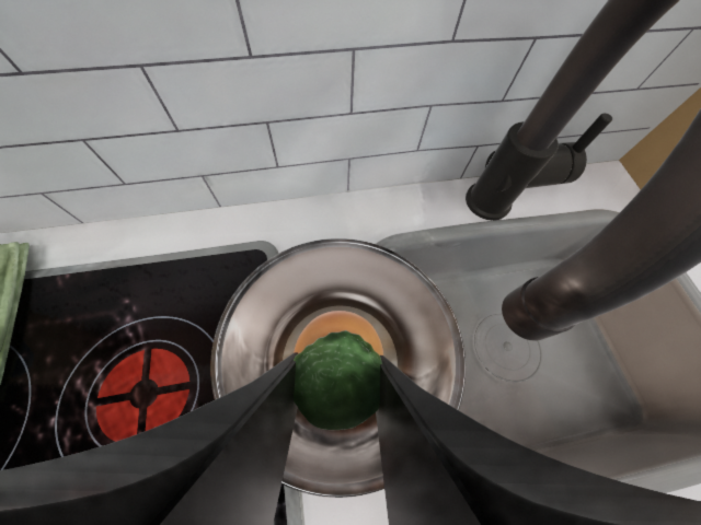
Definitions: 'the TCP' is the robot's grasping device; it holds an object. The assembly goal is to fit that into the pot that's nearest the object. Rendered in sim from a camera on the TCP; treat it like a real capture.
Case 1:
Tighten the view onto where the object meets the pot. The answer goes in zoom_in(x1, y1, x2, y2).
zoom_in(150, 95, 580, 525)
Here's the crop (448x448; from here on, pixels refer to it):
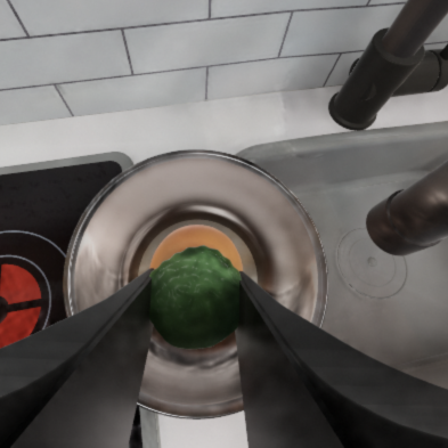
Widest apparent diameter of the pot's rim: 255 px
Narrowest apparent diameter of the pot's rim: 250 px
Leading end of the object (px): [197, 266]
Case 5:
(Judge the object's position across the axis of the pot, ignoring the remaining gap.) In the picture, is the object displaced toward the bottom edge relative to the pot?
Yes
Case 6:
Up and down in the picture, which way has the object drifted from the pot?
Down
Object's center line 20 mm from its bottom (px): [195, 279]
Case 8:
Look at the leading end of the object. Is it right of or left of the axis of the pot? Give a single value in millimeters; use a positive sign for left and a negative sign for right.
0.2
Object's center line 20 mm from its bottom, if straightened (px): [198, 257]
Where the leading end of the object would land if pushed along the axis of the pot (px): [197, 269]
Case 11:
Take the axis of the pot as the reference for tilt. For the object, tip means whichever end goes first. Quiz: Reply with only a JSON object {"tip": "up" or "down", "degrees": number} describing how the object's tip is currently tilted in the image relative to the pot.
{"tip": "up", "degrees": 24}
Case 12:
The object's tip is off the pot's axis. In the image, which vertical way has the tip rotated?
Up
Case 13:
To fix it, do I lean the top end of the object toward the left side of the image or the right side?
Right side
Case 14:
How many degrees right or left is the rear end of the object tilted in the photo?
2° left.
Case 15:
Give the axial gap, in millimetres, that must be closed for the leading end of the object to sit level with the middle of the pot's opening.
Hard to tell from nearly end-on: about 0 to 14 mm. A side view would help.
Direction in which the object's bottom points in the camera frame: [0.00, 0.04, 1.00]
